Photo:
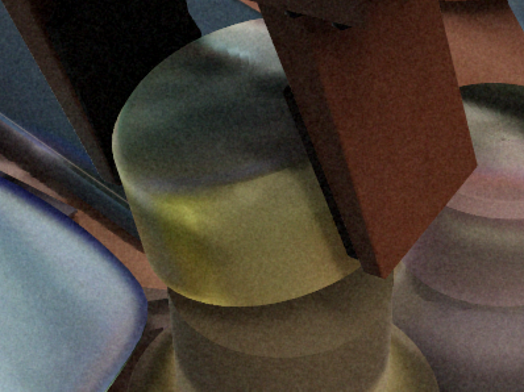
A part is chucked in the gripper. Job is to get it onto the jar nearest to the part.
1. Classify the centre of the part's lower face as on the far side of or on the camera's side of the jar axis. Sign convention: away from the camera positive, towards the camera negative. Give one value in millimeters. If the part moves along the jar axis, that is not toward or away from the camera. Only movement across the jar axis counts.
8.5
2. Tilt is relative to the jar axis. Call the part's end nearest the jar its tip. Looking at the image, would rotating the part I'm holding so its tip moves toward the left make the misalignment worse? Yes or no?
No
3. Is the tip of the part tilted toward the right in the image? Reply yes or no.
yes
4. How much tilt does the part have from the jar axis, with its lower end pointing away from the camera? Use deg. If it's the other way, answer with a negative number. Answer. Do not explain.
-2
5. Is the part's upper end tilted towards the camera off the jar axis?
No
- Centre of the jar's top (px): [281, 272]
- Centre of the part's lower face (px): [280, 203]
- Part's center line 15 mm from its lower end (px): [257, 134]
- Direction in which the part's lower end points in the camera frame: [0.22, 0.79, 0.58]
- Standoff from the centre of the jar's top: 7.8 mm
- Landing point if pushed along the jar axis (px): [280, 238]
